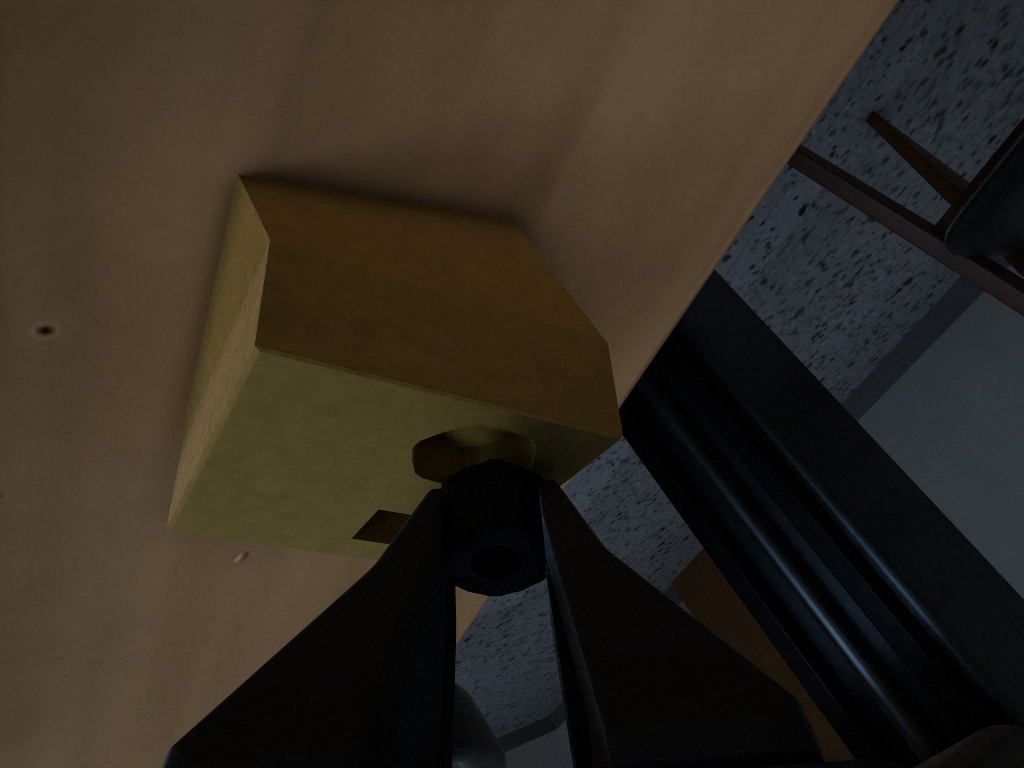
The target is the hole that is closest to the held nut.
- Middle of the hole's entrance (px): (474, 458)
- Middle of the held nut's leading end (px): (493, 494)
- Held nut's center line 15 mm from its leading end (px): (496, 559)
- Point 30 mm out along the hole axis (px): (480, 618)
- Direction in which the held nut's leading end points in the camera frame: [-0.05, -0.65, 0.76]
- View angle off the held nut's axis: 49°
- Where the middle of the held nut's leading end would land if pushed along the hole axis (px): (492, 473)
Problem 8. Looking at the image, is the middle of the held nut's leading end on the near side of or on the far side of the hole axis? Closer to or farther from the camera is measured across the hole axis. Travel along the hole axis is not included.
Far side
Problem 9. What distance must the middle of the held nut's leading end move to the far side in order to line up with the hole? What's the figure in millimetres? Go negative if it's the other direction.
-6.4
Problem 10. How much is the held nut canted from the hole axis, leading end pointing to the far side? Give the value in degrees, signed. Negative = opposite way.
16
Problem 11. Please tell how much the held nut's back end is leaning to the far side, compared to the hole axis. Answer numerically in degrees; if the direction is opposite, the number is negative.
-16
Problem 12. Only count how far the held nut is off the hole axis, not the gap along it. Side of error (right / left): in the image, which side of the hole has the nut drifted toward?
Right
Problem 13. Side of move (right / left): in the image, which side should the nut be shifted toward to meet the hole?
Left
